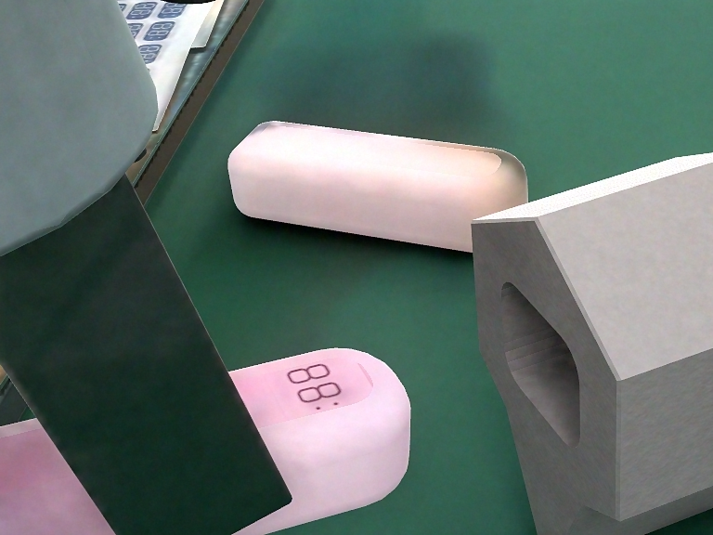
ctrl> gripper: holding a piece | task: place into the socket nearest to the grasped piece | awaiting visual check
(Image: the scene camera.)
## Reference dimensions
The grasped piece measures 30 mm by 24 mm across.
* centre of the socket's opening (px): (539, 363)
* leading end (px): (402, 411)
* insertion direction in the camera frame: [0.93, -0.29, 0.25]
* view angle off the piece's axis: 72.1°
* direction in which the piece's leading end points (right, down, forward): [0.93, -0.21, 0.30]
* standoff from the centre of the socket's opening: 25.1 mm
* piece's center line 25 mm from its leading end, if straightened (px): (287, 450)
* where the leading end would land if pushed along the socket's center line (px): (511, 373)
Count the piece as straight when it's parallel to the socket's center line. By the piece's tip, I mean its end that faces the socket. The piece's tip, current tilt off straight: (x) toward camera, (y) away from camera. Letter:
y
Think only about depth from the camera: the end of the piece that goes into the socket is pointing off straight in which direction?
Away from the camera
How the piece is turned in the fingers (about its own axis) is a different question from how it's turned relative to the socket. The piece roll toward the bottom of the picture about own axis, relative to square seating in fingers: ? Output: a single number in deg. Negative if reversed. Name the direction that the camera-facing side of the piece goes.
2.3
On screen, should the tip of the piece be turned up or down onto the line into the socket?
up
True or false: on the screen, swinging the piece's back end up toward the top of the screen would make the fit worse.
True
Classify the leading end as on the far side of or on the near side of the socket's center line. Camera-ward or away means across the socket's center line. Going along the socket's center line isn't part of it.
far side
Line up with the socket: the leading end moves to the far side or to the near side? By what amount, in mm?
near side, 17.4 mm
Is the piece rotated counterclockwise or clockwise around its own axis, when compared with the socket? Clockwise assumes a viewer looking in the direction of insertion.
clockwise
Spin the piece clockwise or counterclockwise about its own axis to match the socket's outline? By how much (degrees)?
counterclockwise, 1.9°
